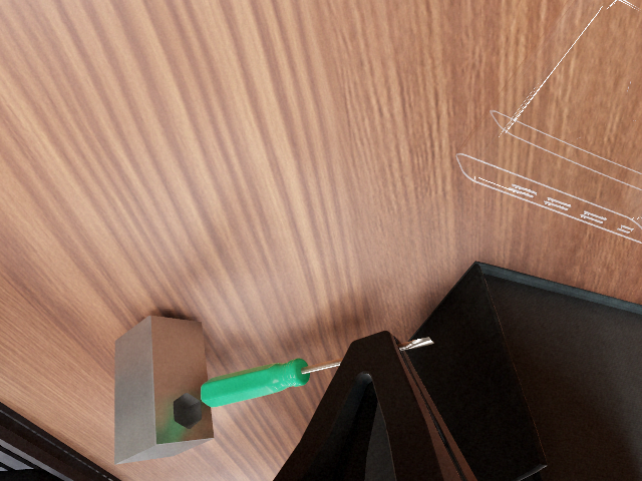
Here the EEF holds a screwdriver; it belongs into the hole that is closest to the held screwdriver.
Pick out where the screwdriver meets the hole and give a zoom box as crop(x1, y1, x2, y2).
crop(160, 320, 300, 460)
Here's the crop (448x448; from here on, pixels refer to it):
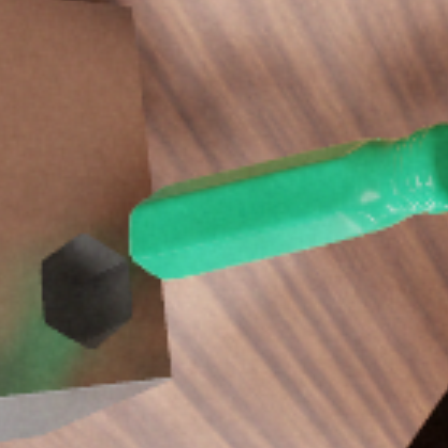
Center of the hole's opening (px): (87, 290)
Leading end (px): (152, 236)
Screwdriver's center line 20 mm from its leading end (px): (259, 210)
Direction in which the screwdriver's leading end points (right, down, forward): [-0.79, 0.34, 0.51]
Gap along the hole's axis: 5.5 mm
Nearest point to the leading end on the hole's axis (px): (113, 276)
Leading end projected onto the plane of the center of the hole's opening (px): (126, 249)

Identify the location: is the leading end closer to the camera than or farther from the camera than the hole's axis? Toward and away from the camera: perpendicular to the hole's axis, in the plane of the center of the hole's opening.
Farther

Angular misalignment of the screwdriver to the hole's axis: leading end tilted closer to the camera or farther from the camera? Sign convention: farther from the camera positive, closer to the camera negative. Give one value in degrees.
1

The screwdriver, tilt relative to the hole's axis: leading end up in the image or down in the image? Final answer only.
Up

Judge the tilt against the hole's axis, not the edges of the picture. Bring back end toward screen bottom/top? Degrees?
Toward screen top, 9°
